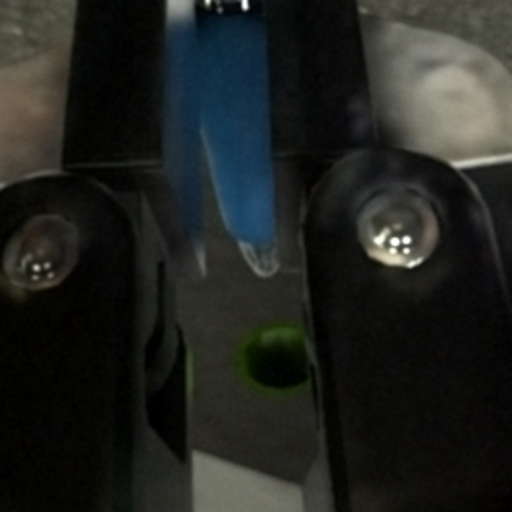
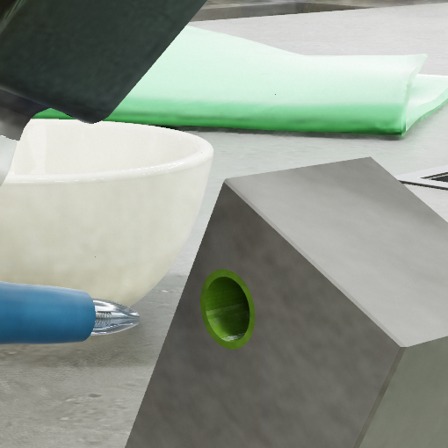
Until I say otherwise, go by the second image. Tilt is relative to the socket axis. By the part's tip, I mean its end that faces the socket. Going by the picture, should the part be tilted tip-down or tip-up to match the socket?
tip-up
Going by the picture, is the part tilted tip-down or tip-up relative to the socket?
tip-down
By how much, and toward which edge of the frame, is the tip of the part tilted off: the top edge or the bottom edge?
10.9° toward the bottom edge
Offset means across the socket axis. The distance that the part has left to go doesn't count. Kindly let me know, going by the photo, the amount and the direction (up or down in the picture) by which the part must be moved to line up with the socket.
Down, 2 mm
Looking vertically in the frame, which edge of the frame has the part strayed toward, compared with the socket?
The top edge
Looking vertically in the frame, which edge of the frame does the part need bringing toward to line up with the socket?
The bottom edge
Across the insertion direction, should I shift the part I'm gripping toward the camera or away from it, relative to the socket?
I should shift it away from the camera.
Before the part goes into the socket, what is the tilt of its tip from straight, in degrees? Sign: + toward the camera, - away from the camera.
-3.4°
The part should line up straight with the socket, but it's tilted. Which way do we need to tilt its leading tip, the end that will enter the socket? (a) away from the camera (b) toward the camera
b
